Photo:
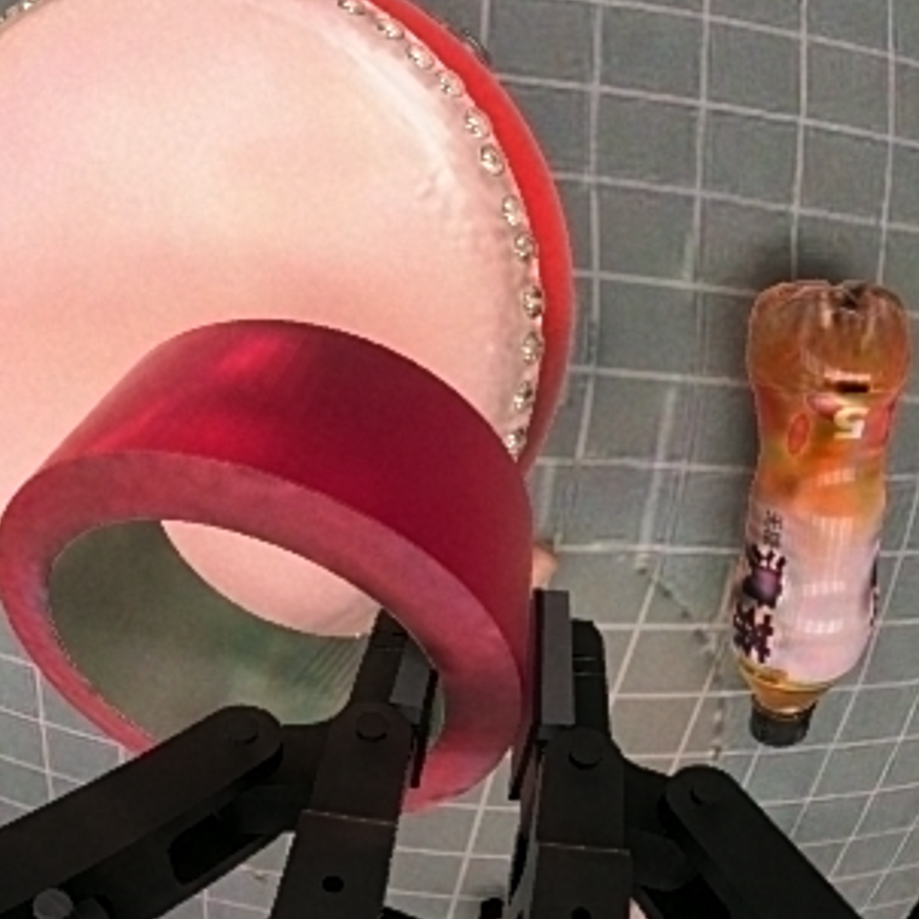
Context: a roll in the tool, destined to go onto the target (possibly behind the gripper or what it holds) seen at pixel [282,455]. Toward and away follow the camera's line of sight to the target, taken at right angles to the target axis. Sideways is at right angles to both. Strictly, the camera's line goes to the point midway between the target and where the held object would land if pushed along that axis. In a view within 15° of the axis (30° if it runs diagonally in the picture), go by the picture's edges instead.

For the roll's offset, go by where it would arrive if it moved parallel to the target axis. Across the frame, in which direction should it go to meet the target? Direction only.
left

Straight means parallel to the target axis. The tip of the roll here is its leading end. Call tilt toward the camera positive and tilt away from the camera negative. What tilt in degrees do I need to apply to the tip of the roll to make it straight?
-20°

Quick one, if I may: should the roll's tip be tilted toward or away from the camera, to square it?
Away

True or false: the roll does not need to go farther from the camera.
True

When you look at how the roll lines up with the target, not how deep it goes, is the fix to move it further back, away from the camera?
No
